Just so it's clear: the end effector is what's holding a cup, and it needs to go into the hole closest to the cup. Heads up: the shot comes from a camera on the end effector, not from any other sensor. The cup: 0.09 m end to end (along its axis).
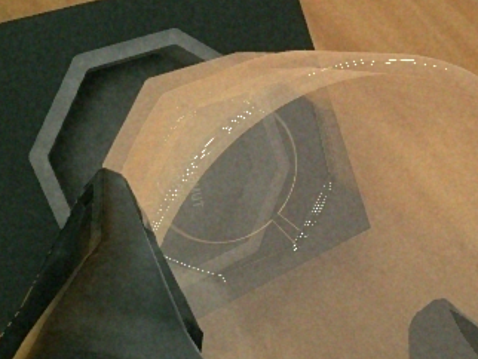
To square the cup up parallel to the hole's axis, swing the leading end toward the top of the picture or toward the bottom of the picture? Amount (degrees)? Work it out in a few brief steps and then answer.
Leading end at (224, 170)
50 mm back along its center line: (289, 227)
If it were straight, that would be at (313, 170)
The difference has a component of 56.2 px toward the bottom of the picture
At about 4.44 px/mm, that's 56.2 / 4.44 = 12.7 mm
Its rear end leans asin(12.7 / 50) = 15° that way, so its leading end points toward the top of the picture
Answer: 15 degrees down
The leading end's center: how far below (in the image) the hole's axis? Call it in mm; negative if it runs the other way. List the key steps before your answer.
Leading end at (224, 170), hole at (174, 161)
Gap along the axis ≈ 22.0 mm
Pushed straight in, it lands at (196, 170)
Its miss has a component of 8.7 px toward the bottom of the picture
Scale that way ≈ 3.18 px/mm
Offset = 8.7 / 3.18 = 2.7 mm
Answer: 2.7
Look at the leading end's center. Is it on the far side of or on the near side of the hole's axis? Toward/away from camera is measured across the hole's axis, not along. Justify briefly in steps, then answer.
Leading end at (224, 170), hole at (174, 161)
Gap along the axis ≈ 22.0 mm
Pushed straight in, it lands at (196, 170)
Its miss has a component of 22.3 px to the far side
Scale that way ≈ 3.07 px/mm
Offset = 22.3 / 3.07 = 7.3 mm
Answer: far side
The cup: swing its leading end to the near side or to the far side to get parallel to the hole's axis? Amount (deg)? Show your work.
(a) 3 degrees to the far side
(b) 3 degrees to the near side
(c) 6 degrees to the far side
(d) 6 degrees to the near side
Leading end at (224, 170)
50 mm back along its center line: (289, 227)
If it were straight, that would be at (313, 170)
The difference has a component of 20.7 px to the near side
At about 3.87 px/mm, that's 20.7 / 3.87 = 5.3 mm
Its rear end leans asin(5.3 / 50) = 6° that way, so its leading end points to the far side
Answer: d
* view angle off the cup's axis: 22 degrees
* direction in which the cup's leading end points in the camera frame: [-0.44, -0.31, 0.84]
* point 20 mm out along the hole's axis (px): (197, 161)
